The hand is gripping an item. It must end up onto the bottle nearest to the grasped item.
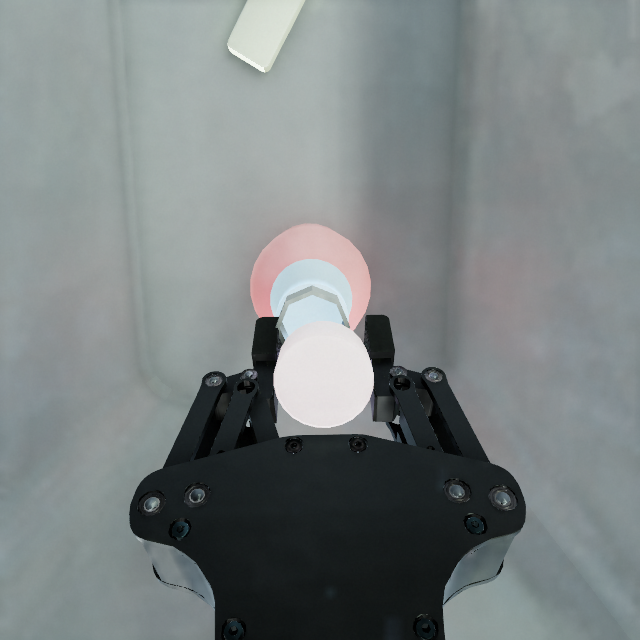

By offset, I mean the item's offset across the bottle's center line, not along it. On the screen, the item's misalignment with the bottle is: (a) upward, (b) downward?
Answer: (b) downward
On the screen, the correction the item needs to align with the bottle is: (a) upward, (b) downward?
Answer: (a) upward
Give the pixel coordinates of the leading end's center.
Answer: (323, 365)
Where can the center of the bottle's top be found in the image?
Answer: (312, 327)
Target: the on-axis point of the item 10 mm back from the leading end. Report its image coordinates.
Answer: (323, 375)
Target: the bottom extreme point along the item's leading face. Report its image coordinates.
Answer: (323, 409)
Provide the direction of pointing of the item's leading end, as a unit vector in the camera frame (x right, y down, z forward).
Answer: [0.00, -0.20, 0.98]
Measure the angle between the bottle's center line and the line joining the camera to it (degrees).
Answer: 12
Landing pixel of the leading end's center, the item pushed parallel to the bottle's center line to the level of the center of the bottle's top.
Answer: (322, 362)
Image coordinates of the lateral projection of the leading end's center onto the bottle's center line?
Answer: (312, 330)
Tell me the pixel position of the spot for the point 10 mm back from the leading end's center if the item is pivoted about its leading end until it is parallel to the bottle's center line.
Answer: (324, 375)
